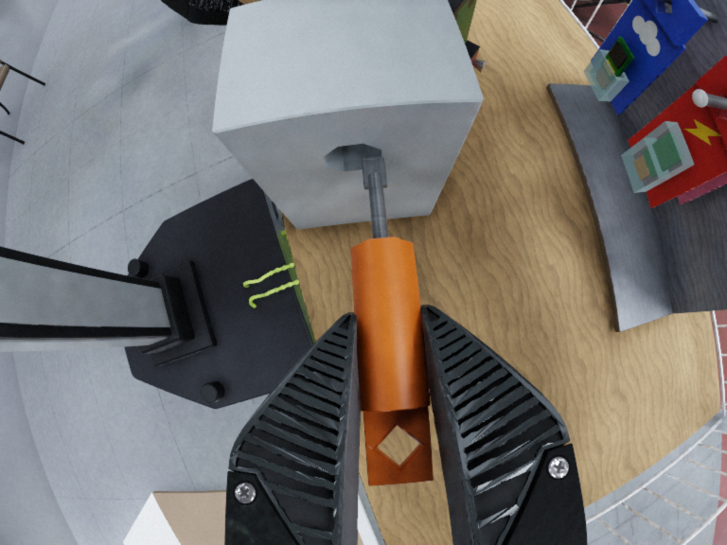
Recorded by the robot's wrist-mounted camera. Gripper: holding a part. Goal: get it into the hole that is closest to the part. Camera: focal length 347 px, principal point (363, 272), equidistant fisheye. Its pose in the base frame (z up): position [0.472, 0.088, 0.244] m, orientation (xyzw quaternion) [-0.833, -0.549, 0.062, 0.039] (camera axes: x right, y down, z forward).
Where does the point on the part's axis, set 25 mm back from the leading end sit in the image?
(378, 218)
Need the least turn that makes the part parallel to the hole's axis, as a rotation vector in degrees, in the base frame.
[3, 10, 1]
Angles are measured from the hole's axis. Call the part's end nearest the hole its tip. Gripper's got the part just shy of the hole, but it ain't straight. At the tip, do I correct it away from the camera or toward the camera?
Toward
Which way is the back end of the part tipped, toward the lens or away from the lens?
Toward the lens
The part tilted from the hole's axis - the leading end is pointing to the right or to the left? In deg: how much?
right, 1°
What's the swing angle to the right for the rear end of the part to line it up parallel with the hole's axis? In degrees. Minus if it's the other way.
1
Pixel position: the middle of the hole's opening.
(353, 158)
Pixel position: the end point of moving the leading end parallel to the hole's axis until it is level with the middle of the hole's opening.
(372, 153)
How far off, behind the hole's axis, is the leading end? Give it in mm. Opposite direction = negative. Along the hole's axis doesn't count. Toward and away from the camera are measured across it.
-2.3
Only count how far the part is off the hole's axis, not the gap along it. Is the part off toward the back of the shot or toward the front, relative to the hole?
Toward the front
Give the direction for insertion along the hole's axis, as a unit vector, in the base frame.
[-0.96, 0.29, 0.00]
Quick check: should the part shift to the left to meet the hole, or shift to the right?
It should shift to the left.
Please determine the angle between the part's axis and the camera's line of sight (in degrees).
53°
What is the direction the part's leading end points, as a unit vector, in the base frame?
[-0.93, 0.31, -0.19]
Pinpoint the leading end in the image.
(372, 157)
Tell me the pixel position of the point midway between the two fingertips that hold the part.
(388, 315)
